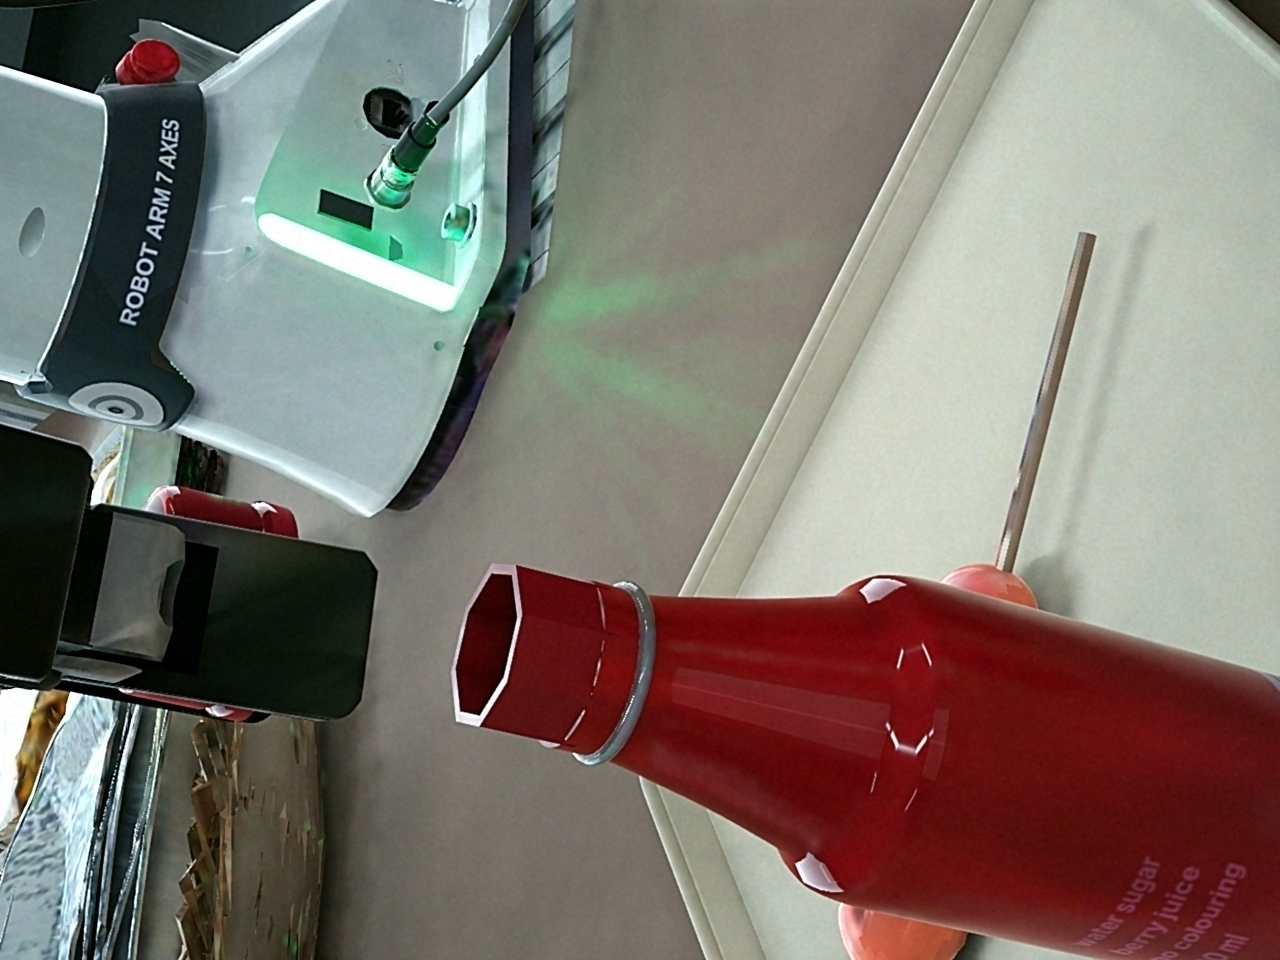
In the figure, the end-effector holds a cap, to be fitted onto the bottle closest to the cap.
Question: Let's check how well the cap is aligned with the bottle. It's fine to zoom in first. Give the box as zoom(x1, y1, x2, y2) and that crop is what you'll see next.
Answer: zoom(100, 370, 590, 860)
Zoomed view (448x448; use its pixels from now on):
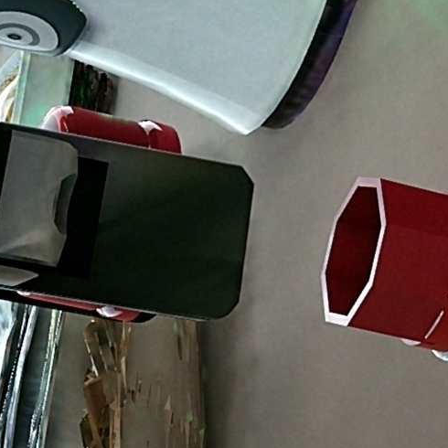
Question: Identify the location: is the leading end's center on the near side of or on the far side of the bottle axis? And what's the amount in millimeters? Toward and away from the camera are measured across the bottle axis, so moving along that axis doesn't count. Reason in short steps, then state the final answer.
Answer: Leading end at (147, 222), bottle at (352, 250)
Gap along the axis ≈ 30.9 mm
Pushed straight on, it lands at (340, 267)
Its miss has a component of 7.4 px to the far side
Scale that way ≈ 2.28 px/mm
Offset = 7.4 / 2.28 = 3.2 mm
=> far side, 3.2 mm
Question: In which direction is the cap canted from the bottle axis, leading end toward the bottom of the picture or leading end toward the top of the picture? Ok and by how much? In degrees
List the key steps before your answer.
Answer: Leading end at (147, 222)
10 mm back along its center line: (81, 208)
If it were straight, that would be at (81, 207)
The difference has a component of 1.2 px toward the bottom of the picture
At about 6.94 px/mm, that's 1.2 / 6.94 = 0.2 mm
Its back end leans asin(0.2 / 10) = 1° that way, so its leading end points toward the top of the picture
=> up, 1°
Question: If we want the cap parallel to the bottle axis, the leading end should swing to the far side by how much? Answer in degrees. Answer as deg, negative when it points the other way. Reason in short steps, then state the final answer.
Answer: If it were straight, the cap would be seen about 75° from end-on
It's seen about 75° from end-on
Its back end leans 75 - 75 = 0°
=> 0
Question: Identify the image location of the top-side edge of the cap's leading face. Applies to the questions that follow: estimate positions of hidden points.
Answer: (169, 125)
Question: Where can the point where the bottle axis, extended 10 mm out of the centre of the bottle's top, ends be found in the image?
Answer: (291, 235)
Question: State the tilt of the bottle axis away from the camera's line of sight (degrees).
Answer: 70°
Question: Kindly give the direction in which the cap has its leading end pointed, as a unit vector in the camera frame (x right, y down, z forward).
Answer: [0.90, 0.22, 0.39]
